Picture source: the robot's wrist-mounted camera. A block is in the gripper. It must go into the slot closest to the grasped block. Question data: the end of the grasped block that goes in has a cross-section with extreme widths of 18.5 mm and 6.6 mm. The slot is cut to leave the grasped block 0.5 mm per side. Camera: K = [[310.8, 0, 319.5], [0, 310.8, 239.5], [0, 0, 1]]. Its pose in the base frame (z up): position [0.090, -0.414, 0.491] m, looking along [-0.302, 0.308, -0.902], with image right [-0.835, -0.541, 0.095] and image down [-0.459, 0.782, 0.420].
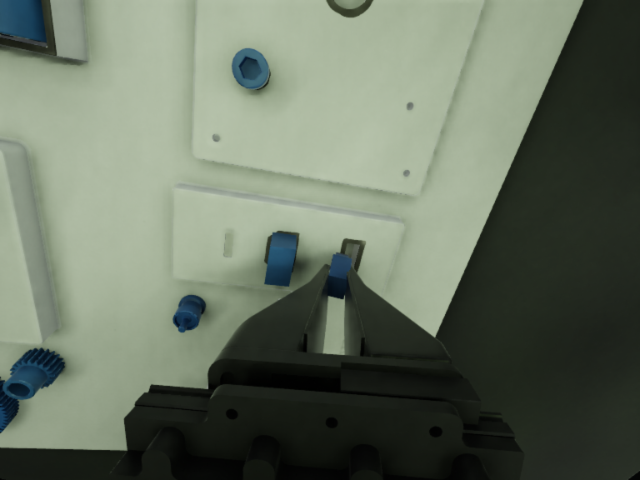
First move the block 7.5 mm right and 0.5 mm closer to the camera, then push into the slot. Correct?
No. Tilt the block's tail end 6° right and 15° farther from the camera, pivoting on its leading end. Then make that move, and guide it straight in.

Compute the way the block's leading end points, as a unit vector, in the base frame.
[-0.27, 0.08, -0.96]

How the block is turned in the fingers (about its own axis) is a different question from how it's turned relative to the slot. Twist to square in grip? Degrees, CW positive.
-10°

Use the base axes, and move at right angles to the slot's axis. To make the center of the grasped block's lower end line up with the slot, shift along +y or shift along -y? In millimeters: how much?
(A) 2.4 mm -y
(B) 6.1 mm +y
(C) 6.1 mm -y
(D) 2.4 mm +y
C

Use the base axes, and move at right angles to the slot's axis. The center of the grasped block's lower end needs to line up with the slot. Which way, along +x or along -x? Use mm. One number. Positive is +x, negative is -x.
-4.3

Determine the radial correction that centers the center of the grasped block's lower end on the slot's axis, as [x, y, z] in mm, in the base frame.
[-4.3, -6.1, 0.0]

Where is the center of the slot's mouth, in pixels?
(349, 259)

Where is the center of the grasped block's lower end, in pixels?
(338, 269)

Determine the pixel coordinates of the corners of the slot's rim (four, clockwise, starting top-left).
(347, 242), (360, 244), (352, 275), (339, 274)

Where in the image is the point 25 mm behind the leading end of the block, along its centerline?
(336, 287)

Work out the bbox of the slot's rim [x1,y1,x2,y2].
[339, 242, 360, 275]

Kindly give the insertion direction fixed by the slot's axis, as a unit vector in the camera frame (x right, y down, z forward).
[-0.09, -0.42, 0.90]

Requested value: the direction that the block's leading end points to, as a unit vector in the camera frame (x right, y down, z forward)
[0.09, -0.22, 0.97]

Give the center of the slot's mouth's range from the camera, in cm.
17.1 cm

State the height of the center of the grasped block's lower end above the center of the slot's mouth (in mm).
5.3 mm

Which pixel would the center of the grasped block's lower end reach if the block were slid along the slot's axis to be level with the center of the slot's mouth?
(336, 264)

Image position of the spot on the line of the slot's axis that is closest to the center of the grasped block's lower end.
(351, 264)
